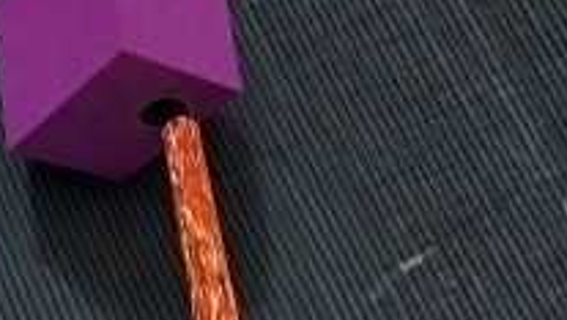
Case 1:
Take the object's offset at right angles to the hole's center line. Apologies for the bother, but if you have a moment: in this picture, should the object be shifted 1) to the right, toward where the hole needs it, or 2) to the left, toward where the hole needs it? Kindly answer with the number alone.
2

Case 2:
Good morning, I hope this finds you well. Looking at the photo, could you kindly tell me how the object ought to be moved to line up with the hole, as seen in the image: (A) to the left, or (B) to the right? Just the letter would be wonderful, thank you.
A

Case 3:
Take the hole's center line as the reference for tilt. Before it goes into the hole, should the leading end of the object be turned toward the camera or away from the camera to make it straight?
toward

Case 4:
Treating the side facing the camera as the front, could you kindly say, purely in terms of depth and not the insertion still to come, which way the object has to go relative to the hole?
Toward the back
